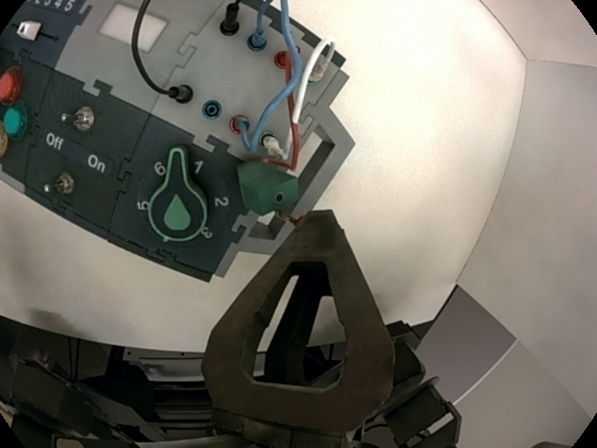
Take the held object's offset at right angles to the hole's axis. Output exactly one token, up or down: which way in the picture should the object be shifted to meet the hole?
up
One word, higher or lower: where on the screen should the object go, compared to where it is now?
higher
